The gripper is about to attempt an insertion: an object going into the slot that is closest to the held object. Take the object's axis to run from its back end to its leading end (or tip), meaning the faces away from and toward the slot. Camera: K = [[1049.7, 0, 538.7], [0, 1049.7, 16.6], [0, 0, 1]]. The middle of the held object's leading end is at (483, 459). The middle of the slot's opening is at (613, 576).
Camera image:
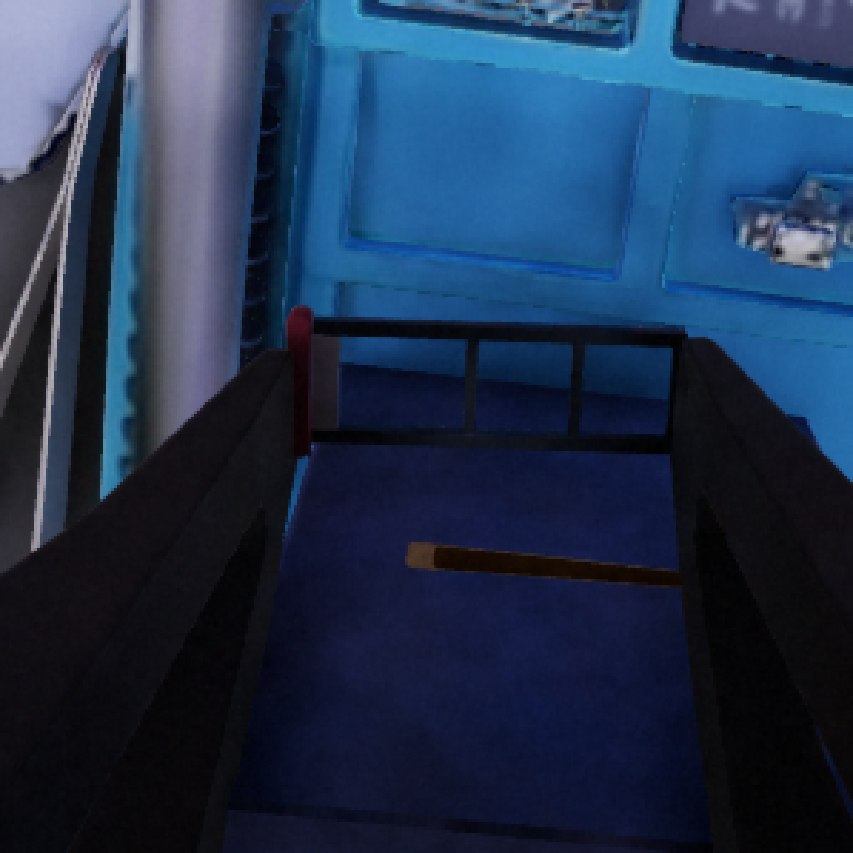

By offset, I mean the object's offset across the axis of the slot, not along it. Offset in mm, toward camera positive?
8.3 mm
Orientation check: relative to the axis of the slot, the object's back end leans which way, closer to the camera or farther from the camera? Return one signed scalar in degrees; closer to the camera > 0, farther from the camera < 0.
-1
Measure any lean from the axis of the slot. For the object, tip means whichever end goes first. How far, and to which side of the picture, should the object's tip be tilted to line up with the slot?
5° to the left
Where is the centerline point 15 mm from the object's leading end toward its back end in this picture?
(489, 328)
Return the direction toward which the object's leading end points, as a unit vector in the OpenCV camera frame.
[-0.05, 0.98, 0.20]
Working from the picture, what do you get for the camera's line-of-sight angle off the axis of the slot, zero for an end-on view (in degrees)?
50°
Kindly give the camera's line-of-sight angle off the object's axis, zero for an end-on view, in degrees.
55°
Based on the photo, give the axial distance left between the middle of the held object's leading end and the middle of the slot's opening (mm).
17.6 mm
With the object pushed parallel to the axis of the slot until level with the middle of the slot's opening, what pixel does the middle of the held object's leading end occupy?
(462, 599)
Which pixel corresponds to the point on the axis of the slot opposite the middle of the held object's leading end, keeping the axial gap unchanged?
(638, 442)
